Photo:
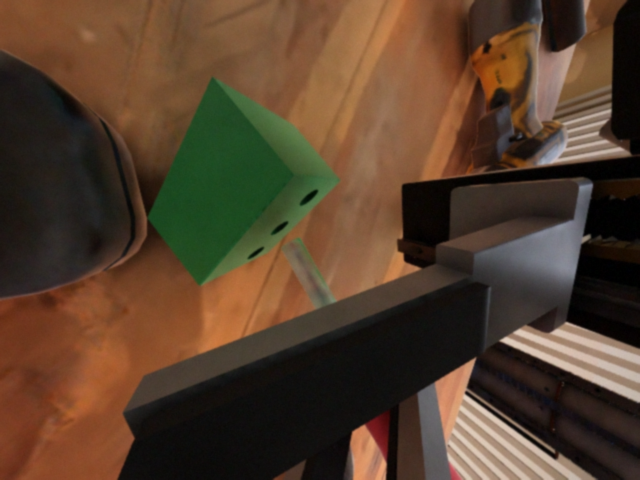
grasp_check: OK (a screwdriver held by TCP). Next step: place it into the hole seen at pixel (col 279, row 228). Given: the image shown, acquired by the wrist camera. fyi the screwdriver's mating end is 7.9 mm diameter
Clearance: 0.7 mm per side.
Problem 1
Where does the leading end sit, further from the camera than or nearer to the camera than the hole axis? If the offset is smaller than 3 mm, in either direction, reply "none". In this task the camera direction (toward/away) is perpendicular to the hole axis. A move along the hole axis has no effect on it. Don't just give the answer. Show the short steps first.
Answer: Leading end at (290, 242), hole at (279, 228)
Gap along the axis ≈ 9.7 mm
Pushed straight in, it lands at (273, 221)
Its miss has a component of 8.9 px nearer to the camera
Scale that way ≈ 0.64 px/mm
Offset = 8.9 / 0.64 = 13.9 mm
Answer: nearer

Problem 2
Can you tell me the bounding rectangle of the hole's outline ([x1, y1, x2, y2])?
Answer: [270, 221, 288, 235]

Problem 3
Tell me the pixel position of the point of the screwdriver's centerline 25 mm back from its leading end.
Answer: (325, 304)

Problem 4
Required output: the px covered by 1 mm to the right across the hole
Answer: 2.4

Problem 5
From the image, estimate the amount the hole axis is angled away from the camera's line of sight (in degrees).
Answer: 77
